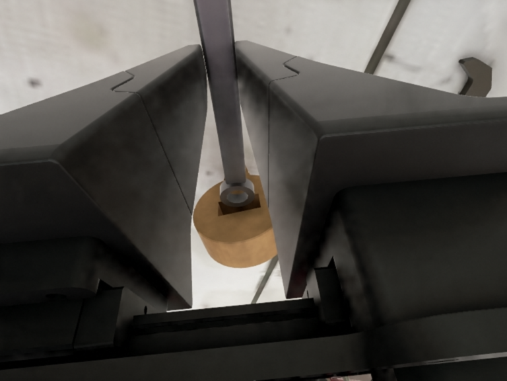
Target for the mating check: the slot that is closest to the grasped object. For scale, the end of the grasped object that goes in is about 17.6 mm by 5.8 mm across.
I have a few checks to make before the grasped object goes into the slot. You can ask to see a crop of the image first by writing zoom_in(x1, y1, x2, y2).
zoom_in(140, 80, 310, 250)
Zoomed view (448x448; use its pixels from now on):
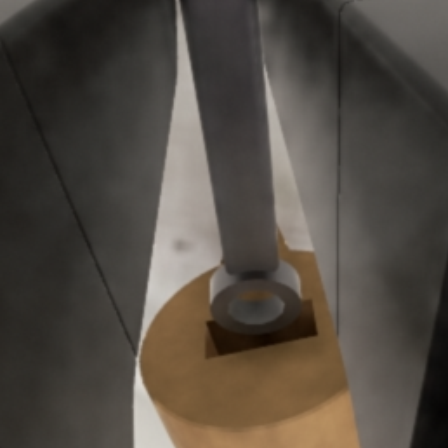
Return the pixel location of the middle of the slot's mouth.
(259, 328)
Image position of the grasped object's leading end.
(258, 322)
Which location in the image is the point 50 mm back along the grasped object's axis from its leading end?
(231, 130)
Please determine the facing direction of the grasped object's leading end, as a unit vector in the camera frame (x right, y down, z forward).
[0.04, 0.61, 0.79]
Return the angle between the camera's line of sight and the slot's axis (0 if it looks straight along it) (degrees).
48°
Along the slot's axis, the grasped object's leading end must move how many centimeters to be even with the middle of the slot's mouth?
0.17 cm
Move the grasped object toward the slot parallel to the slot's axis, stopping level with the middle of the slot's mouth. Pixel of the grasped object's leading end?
(260, 328)
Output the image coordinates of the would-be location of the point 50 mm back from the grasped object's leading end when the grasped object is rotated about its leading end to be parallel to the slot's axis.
(187, 99)
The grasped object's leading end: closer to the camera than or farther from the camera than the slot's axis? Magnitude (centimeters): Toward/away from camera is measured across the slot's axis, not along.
Closer, 0.01 cm
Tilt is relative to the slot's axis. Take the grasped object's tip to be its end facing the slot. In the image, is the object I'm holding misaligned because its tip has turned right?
No
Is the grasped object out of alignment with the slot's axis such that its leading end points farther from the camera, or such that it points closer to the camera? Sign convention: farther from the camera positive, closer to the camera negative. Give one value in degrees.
13
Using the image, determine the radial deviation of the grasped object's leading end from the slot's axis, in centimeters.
0.02 cm
